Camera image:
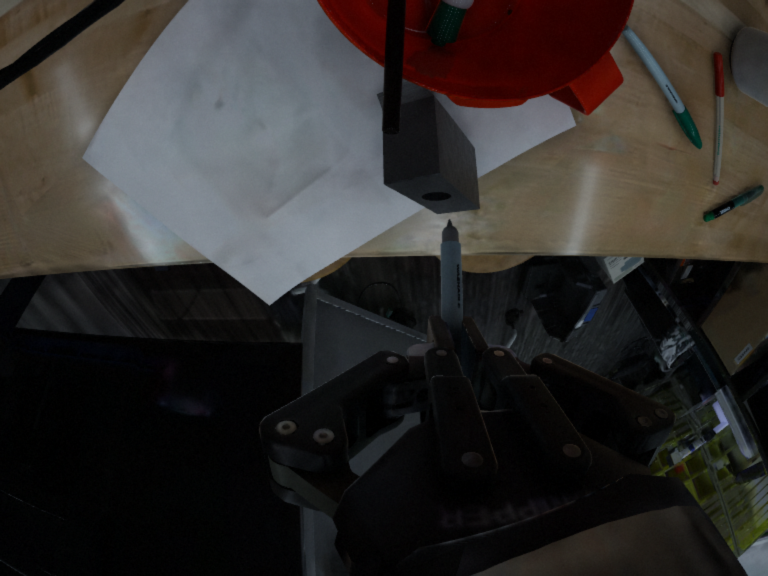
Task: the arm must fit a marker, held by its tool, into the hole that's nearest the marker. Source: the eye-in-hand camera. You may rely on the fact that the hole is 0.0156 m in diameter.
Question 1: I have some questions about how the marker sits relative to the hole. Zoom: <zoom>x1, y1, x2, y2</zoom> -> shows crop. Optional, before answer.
<zoom>370, 140, 520, 290</zoom>
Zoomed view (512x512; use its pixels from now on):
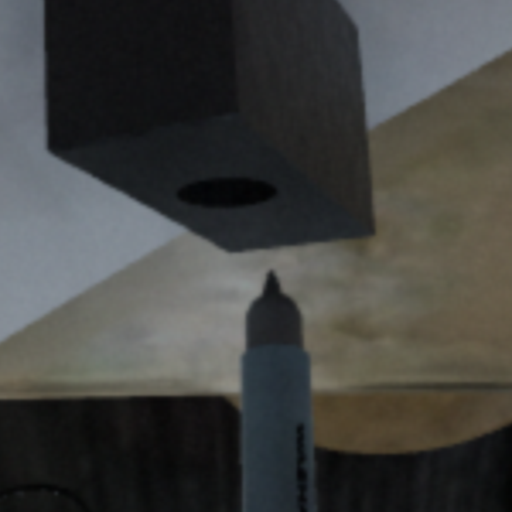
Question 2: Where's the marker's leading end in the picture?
(271,271)
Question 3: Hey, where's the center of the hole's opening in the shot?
(226,193)
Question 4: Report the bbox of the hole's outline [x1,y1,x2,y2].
[176, 178, 277, 207]
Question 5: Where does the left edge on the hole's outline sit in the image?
(176,195)
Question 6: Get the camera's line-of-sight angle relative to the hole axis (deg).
73°
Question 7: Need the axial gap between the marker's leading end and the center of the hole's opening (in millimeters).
12.2 mm
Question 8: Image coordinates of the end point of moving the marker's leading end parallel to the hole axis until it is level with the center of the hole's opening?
(267,195)
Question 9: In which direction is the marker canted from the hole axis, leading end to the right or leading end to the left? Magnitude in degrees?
0°
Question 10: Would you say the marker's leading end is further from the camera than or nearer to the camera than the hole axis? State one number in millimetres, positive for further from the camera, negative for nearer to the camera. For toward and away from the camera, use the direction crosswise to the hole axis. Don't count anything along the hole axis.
2.2
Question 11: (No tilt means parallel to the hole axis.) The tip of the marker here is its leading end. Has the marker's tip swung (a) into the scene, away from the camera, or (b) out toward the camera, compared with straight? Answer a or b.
a
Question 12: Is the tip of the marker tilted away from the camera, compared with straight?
Yes
